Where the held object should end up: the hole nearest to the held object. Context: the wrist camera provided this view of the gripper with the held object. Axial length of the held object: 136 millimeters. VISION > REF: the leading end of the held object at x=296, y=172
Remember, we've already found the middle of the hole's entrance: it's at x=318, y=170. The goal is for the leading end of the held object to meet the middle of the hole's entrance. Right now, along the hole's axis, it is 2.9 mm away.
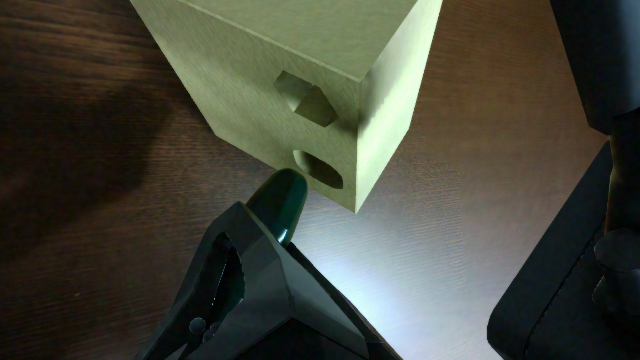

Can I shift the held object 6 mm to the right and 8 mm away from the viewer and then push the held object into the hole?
No. That move goes the wrong way. Tilt the held object's back end 5 degrees to the left and 5 degrees away from the viewer, pivoting on its leading end. Shift the held object 6 mm to the right and 8 mm toward the viewer. Then push it straight in.
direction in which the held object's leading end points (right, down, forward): [0.44, -0.82, 0.37]
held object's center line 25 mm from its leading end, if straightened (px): x=257, y=227
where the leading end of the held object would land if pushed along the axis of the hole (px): x=300, y=166
